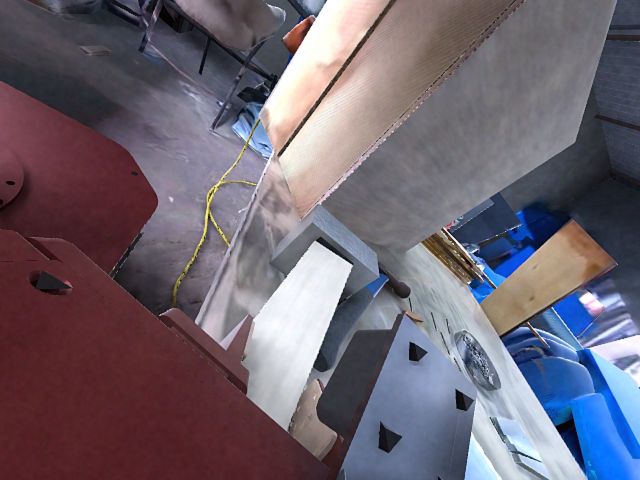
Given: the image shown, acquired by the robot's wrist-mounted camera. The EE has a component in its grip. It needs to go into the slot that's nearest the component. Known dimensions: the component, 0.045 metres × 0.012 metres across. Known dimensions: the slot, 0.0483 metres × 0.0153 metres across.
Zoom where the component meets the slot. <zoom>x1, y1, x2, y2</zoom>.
<zoom>170, 170, 450, 450</zoom>
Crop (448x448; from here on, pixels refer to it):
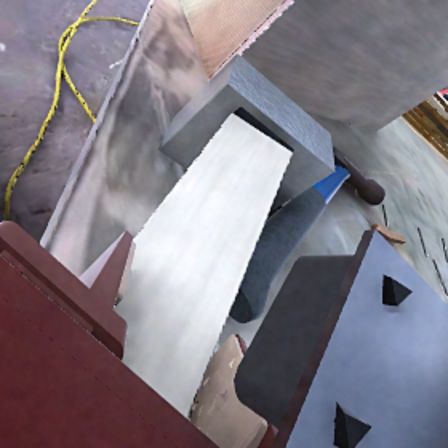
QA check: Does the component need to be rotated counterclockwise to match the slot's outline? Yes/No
No
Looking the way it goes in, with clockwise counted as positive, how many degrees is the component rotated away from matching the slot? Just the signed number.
-15.2
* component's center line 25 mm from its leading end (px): (244,161)
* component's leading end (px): (258,138)
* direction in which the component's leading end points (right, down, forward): [0.34, -0.46, 0.82]
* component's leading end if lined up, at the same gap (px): (259,144)
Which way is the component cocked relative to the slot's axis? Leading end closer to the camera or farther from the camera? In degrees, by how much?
3.9 degrees farther
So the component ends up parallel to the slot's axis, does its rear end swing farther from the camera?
yes
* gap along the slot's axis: 9 mm
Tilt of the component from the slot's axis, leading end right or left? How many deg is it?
12.8 degrees right
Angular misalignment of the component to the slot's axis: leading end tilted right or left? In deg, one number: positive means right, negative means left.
12.8
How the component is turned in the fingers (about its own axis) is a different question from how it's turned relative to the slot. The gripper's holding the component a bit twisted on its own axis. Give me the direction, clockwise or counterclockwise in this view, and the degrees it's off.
Counterclockwise, 15.6°
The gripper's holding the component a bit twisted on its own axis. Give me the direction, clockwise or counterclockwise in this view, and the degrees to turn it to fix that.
Clockwise, 15.6°
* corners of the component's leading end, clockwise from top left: (232,112), (293,152), (283,164), (224,125)
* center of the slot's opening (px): (260,135)
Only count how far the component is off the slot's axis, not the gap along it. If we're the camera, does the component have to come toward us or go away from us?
away from us
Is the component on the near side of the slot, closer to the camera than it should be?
Yes
